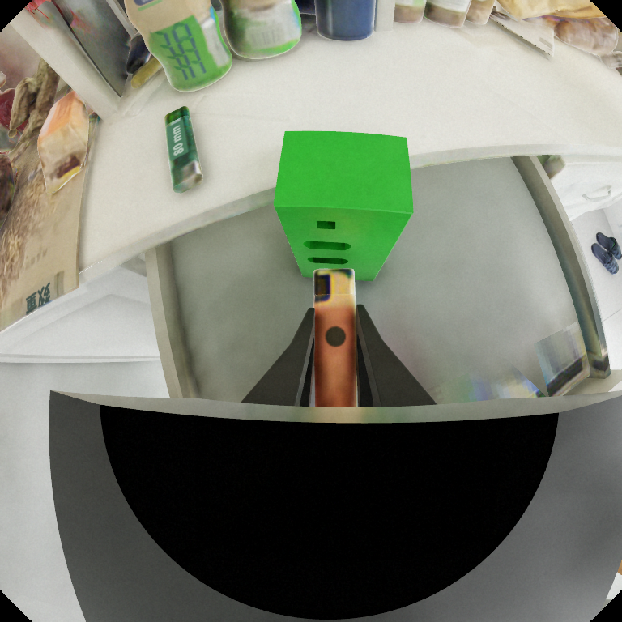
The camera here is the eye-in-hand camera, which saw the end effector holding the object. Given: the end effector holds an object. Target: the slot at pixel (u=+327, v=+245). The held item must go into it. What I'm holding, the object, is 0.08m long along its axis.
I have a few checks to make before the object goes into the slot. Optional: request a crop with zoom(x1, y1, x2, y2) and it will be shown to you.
zoom(210, 230, 470, 490)
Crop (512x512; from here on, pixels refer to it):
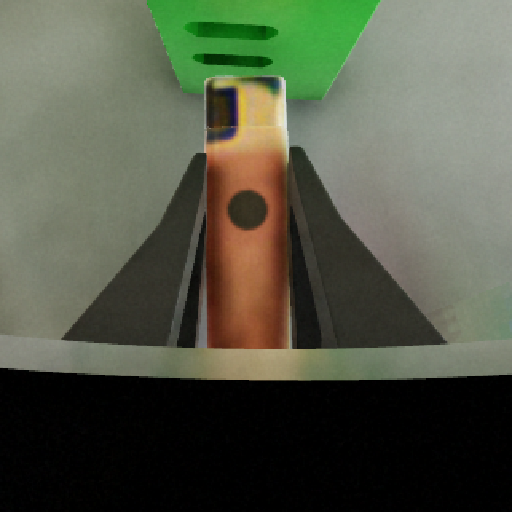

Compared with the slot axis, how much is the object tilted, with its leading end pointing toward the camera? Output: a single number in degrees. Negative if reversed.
1

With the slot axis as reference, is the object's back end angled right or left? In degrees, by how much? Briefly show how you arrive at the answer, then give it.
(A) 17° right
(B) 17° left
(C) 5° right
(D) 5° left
Leading end at [244, 78]
50 mm back along its center line: [248, 259]
If it were straight, that would be at [232, 259]
The difference has a component of 15.7 px right
At about 3.7 px/mm, that's 15.7 / 3.7 = 4.2 mm
Its back end leans asin(4.2 / 50) = 5° that way, so its leading end points left
Final answer: C

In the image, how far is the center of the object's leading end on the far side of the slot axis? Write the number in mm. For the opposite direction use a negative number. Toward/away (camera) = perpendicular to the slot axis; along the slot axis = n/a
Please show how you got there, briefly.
Leading end at [244, 78], slot at [231, 31]
Gap along the axis ≈ 9.4 mm
Pushed straight in, it lands at [246, 47]
Its miss has a component of 14.7 px away from the camera
Scale that way ≈ 1.21 px/mm
Offset = 14.7 / 1.21 = 12.1 mm
Final answer: 12.1
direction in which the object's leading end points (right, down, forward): [-0.01, -0.99, 0.11]
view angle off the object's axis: 76°
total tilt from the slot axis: 5°
